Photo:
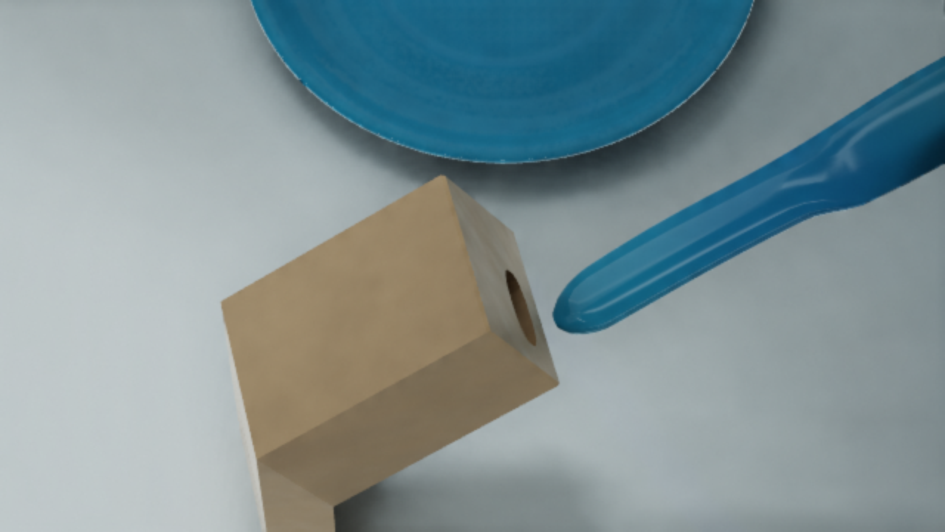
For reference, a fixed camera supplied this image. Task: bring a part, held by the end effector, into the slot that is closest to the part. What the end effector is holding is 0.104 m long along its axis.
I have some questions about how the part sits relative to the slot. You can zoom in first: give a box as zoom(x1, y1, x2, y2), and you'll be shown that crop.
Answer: zoom(450, 110, 810, 470)
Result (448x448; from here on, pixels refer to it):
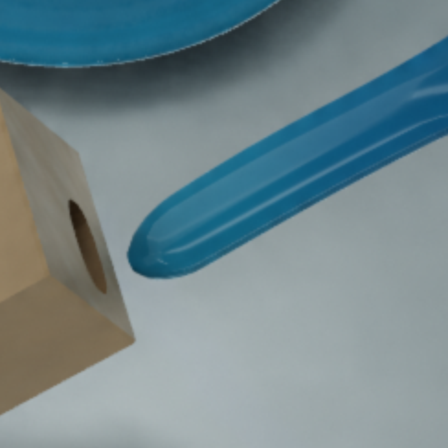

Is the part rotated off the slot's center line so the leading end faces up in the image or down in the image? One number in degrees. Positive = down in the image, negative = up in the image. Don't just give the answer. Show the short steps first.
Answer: Leading end at (132, 262)
30 mm back along its center line: (328, 151)
If it were straight, that would be at (332, 152)
The difference has a component of 3.0 px up in the image
At about 7.99 px/mm, that's 3.0 / 7.99 = 0.4 mm
Its rear end leans asin(0.4 / 30) = 1° that way, so its leading end points down in the image
So: 1

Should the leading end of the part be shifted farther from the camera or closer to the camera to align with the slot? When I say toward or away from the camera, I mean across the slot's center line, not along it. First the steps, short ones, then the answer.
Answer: Leading end at (132, 262), slot at (87, 246)
Gap along the axis ≈ 1.8 mm
Pushed straight in, it lands at (120, 268)
Its miss has a component of 17.7 px farther from the camera
Scale that way ≈ 2.35 px/mm
Offset = 17.7 / 2.35 = 7.5 mm
So: closer

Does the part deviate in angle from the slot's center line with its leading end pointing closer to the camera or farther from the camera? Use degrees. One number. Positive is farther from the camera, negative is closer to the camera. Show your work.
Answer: If it were straight, the part would be seen about 73° from end-on
It's seen about 70° from end-on
Its rear end leans 73 - 70 = 3° closer to the camera, so its leading end points farther from the camera
So: 3
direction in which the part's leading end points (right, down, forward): [-0.81, 0.47, 0.35]
